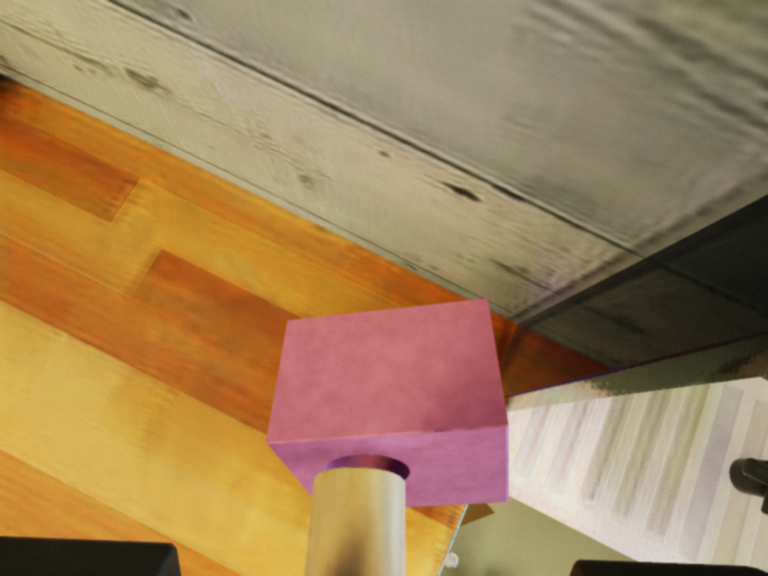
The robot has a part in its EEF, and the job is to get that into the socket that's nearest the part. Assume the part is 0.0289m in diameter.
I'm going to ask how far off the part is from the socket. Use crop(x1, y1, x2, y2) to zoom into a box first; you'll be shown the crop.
crop(230, 296, 510, 576)
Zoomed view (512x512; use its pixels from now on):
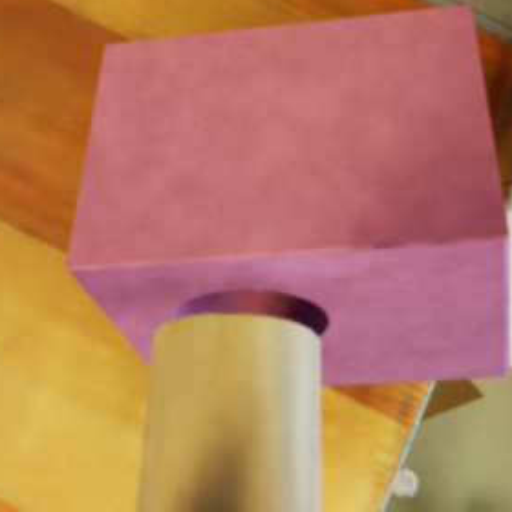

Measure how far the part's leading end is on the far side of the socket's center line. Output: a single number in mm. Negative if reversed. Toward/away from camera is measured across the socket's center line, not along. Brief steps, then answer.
Leading end at (237, 336), socket at (251, 321)
Gap along the axis ≈ 9.7 mm
Pushed straight in, it lands at (239, 282)
Its miss has a component of 38.8 px closer to the camera
Scale that way ≈ 2.14 px/mm
Offset = 38.8 / 2.14 = 18.1 mm
Answer: -18.1

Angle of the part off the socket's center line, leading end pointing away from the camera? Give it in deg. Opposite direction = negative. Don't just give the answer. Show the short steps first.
If it were straight, the part would be seen about 70° from end-on
It's seen about 75° from end-on
Its back end leans 75 - 70 = 5° farther from the camera, so its leading end points closer to the camera
Answer: -5

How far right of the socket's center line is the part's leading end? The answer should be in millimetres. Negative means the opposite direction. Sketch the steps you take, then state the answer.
Leading end at (237, 336), socket at (251, 321)
Gap along the axis ≈ 9.7 mm
Pushed straight in, it lands at (239, 282)
Its miss has a component of 13.3 px left
Scale that way ≈ 5.32 px/mm
Offset = 13.3 / 5.32 = 2.5 mm
Answer: -2.5
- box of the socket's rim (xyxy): [173, 289, 328, 350]
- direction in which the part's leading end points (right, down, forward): [0.02, -0.80, 0.59]
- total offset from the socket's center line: 18.3 mm
